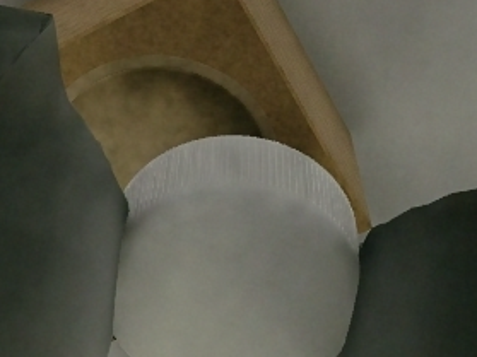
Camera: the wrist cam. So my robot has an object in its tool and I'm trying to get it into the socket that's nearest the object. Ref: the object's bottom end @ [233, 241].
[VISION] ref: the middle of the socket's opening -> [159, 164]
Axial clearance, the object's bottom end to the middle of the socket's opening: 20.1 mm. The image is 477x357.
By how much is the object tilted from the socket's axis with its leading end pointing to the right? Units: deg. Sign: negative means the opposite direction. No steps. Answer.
1
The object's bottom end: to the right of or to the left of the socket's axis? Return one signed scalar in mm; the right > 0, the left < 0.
10
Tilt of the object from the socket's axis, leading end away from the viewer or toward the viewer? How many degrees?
0°
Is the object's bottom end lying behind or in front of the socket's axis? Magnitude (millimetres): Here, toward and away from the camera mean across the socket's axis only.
2 mm in front
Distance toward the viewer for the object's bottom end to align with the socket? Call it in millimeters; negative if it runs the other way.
-2
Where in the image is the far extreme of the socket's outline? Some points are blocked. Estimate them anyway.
[155, 252]
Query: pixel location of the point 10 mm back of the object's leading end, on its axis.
[232, 296]
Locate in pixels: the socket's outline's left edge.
[50, 158]
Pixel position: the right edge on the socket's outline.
[266, 171]
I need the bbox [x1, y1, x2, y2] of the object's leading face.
[111, 134, 356, 336]
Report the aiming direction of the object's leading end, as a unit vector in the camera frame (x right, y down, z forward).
[0.00, -0.50, 0.87]
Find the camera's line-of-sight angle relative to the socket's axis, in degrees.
31
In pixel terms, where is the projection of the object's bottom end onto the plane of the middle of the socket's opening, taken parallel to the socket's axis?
[233, 154]
